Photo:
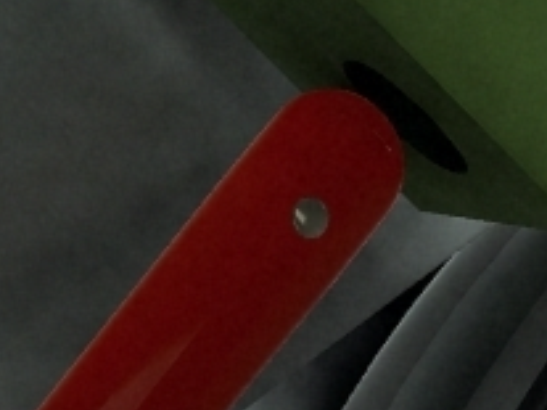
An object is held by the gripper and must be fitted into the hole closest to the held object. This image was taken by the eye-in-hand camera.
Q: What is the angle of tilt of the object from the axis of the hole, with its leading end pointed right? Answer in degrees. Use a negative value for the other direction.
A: 0
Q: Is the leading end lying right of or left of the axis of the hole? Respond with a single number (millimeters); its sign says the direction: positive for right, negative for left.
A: -3
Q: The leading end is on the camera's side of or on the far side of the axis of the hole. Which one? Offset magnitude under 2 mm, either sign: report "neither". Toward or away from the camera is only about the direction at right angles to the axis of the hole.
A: Far side
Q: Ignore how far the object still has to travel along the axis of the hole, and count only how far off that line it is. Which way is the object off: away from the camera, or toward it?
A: away
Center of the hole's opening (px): (404, 117)
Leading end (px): (375, 109)
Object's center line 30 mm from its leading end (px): (217, 304)
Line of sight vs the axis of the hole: 73 degrees
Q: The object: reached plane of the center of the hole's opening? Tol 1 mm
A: Yes
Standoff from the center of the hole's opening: 0 mm
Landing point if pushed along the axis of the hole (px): (377, 107)
